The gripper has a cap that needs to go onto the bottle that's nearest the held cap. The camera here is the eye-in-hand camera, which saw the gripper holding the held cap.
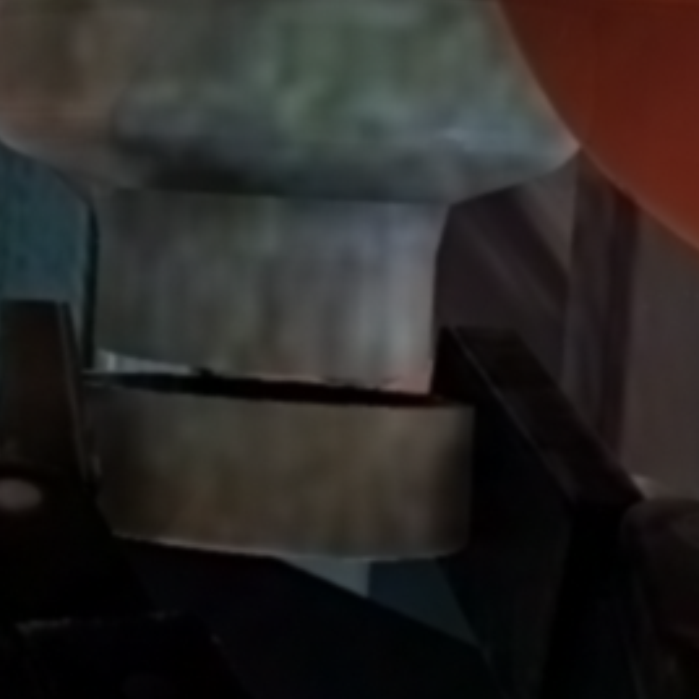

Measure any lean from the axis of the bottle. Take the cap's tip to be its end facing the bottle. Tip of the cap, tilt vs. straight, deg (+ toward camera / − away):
-4°
